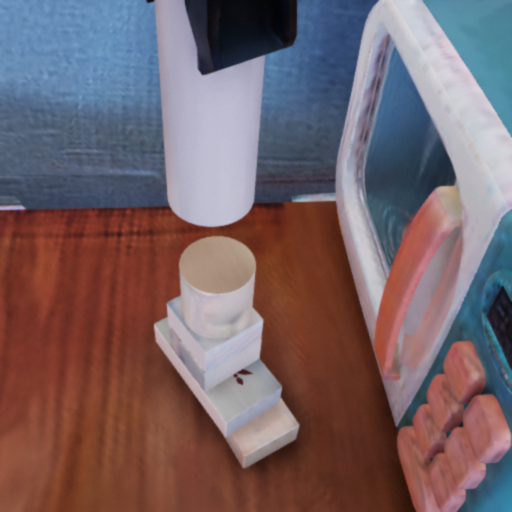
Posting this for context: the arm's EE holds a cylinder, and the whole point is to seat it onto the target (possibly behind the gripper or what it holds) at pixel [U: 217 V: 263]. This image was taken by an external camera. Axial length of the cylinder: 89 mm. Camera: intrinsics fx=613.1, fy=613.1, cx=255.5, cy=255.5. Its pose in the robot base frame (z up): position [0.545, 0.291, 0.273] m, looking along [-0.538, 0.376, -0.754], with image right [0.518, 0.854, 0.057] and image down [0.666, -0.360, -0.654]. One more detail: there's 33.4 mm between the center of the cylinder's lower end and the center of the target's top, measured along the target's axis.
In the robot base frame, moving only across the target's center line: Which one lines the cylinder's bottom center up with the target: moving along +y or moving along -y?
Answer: +y
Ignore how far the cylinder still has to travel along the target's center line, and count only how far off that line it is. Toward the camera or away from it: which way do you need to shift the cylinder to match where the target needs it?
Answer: Toward
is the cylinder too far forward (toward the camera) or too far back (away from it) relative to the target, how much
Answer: too far back, 2 mm
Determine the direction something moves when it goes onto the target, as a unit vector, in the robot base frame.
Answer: [0.00, 0.00, -1.00]
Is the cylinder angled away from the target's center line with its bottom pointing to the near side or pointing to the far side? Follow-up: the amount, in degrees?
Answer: 1° to the near side
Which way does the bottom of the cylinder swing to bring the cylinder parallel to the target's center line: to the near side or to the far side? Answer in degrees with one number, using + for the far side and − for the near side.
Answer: 1
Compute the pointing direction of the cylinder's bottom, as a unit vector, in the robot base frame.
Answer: [0.02, -0.01, -1.00]
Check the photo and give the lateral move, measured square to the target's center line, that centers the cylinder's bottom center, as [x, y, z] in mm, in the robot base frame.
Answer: [3.1, 1.2, 0.0]
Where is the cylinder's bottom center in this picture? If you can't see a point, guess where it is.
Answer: (211, 196)
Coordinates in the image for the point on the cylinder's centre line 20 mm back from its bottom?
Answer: (211, 150)
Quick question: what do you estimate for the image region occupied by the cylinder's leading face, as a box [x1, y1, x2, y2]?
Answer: [167, 168, 254, 227]
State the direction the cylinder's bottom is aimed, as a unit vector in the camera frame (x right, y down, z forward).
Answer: [-0.06, 0.67, 0.74]
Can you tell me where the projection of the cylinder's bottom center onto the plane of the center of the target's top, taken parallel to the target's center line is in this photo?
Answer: (210, 259)
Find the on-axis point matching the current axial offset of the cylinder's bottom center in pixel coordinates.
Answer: (218, 201)
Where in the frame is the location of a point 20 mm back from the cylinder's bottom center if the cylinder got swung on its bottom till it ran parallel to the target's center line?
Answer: (211, 151)
